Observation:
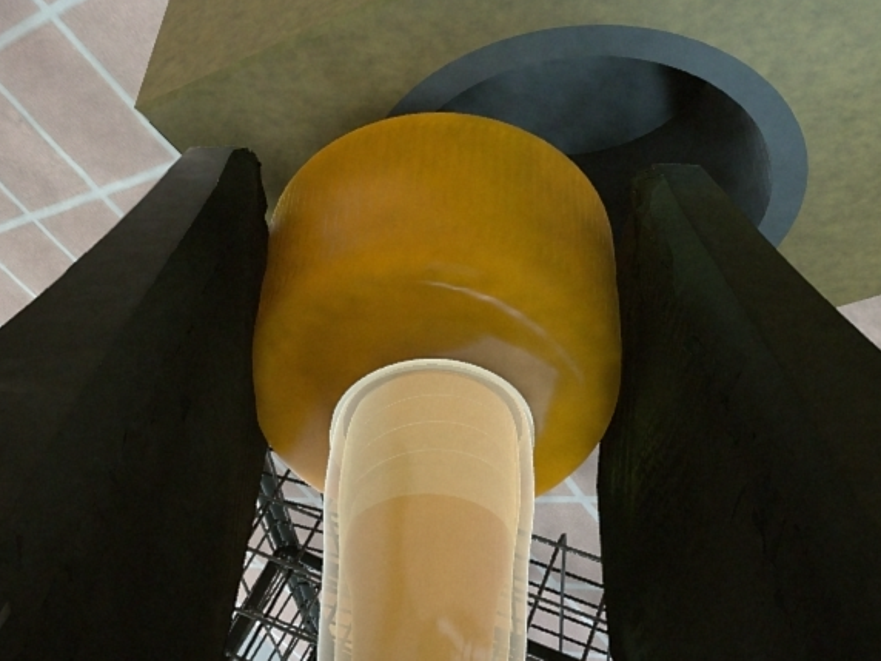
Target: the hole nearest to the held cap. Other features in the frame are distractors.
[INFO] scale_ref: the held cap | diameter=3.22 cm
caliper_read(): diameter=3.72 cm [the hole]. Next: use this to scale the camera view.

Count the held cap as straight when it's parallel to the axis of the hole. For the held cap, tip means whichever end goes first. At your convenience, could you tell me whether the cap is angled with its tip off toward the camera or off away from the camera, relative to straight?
Away
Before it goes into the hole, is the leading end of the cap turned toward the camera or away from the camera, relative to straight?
away
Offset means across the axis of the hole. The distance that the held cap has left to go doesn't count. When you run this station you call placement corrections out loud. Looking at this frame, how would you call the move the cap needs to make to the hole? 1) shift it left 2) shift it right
2
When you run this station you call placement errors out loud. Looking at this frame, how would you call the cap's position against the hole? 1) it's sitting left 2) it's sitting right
1
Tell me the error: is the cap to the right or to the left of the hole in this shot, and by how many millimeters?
To the left, 13.6 millimeters
